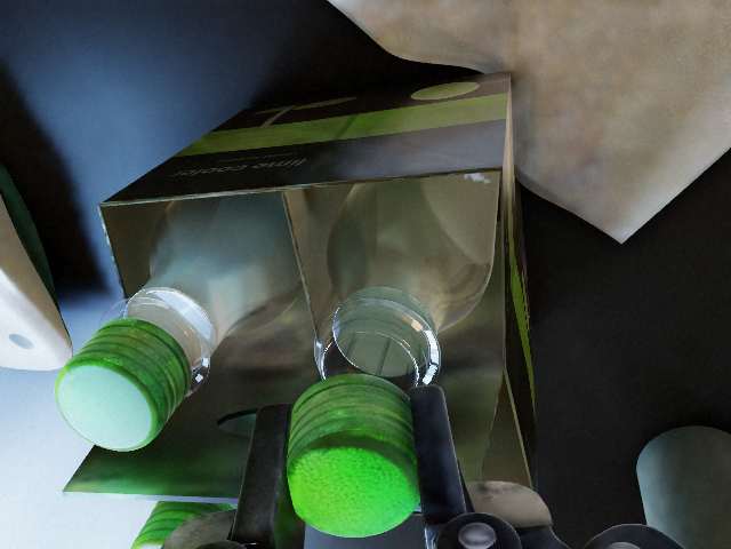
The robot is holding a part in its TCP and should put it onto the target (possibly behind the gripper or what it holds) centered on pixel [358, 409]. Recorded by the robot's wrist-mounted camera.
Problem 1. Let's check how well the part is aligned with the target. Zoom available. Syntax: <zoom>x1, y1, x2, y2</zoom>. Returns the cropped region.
<zoom>230, 329, 450, 549</zoom>
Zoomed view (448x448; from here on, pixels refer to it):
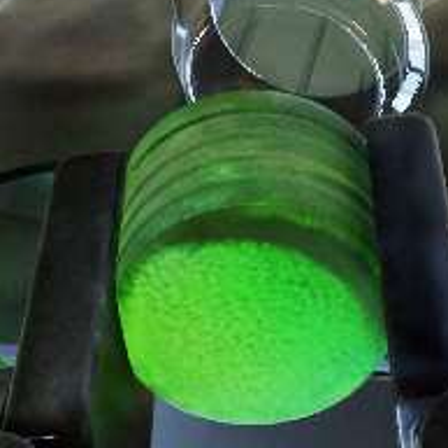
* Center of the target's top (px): [262, 163]
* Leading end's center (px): [253, 197]
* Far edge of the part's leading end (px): [222, 297]
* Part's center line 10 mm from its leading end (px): [253, 266]
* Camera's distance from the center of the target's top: 15.2 cm
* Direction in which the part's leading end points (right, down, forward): [-0.02, -0.44, 0.90]
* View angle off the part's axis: 37.9°
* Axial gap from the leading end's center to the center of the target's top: 5.1 mm
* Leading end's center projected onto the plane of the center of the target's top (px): [263, 165]
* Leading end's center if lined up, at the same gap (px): [252, 195]
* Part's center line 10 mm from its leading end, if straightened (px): [230, 266]
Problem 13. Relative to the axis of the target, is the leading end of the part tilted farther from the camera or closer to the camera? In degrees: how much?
3.9° farther
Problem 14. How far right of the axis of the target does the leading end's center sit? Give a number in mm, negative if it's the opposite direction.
+0.1
